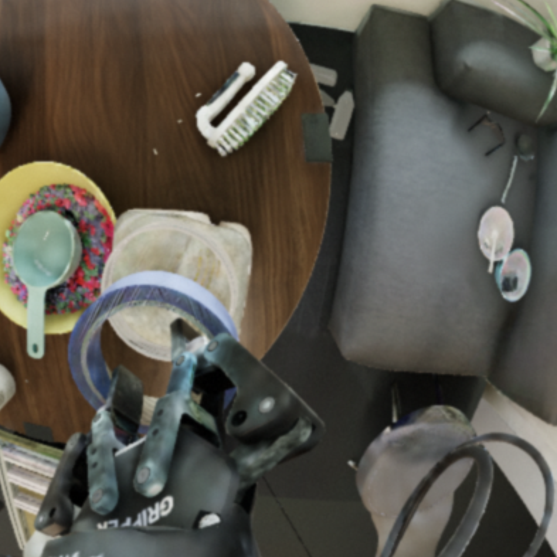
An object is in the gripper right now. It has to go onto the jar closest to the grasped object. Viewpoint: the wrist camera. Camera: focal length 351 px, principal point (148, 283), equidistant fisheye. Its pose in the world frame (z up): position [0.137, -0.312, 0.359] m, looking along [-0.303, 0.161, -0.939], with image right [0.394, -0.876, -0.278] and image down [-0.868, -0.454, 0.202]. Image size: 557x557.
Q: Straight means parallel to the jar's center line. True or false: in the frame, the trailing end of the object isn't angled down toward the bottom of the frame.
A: False
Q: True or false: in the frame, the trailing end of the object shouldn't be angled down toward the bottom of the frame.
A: True
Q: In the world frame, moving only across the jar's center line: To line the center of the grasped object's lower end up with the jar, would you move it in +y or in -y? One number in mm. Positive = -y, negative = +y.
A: -11.7
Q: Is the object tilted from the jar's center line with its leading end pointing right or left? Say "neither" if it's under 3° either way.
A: Left
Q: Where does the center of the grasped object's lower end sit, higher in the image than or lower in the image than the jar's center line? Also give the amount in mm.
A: Lower, 29.7 mm
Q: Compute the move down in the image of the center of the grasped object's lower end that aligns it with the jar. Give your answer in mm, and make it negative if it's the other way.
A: -29.7
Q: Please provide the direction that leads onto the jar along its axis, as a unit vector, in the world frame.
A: [0.00, 0.00, -1.00]
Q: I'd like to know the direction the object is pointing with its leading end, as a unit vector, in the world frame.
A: [0.05, 0.12, -0.99]
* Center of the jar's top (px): (164, 296)
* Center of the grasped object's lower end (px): (158, 348)
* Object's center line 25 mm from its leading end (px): (150, 369)
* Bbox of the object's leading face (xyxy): [83, 271, 238, 411]
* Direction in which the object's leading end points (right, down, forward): [0.19, -0.30, 0.94]
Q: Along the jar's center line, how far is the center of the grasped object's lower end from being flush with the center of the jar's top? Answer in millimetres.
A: Unclear from this far: probably 8 to 31 mm. A closer look would help.
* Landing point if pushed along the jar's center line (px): (163, 340)
